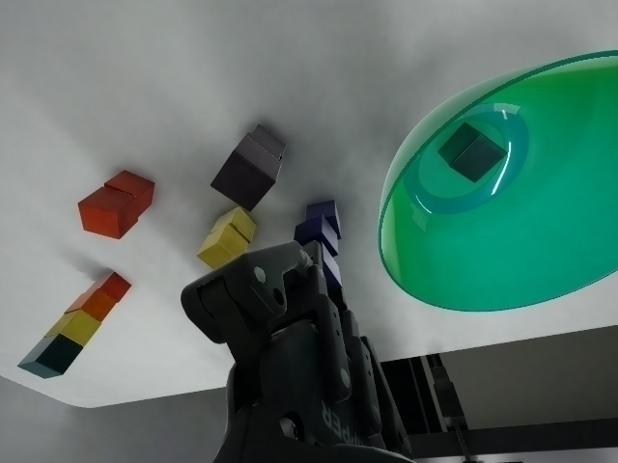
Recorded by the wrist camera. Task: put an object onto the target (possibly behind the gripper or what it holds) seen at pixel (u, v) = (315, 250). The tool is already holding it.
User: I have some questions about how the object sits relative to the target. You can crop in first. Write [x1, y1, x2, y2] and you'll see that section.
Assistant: [260, 190, 360, 290]
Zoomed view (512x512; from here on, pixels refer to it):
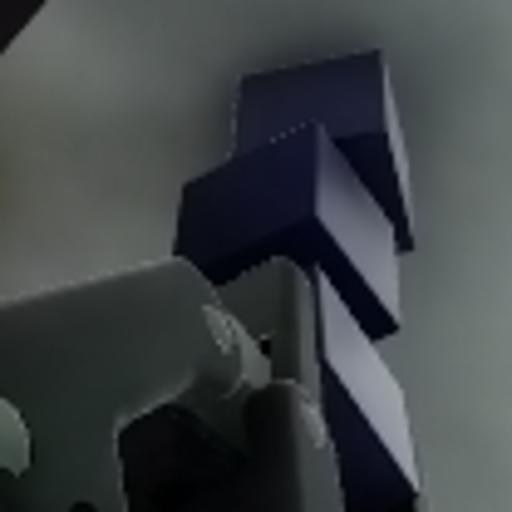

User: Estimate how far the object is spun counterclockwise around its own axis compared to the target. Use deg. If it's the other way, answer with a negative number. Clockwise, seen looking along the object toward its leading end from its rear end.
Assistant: -1

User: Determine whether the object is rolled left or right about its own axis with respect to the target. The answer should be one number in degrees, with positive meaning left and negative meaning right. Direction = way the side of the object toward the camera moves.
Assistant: -1

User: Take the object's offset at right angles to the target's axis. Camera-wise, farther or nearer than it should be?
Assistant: Farther

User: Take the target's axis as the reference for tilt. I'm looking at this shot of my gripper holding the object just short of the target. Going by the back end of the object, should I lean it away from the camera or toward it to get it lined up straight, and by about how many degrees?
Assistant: Away from the camera, 11°

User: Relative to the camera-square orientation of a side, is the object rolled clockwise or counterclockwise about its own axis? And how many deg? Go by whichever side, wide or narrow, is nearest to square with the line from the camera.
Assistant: Counterclockwise, 29°
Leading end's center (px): (284, 366)
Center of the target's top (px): (285, 309)
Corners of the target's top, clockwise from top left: (163, 285), (315, 214), (403, 332), (257, 394)
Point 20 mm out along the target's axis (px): (281, 407)
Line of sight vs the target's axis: 41°
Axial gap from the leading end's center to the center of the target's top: 7.2 mm
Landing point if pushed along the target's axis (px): (285, 332)
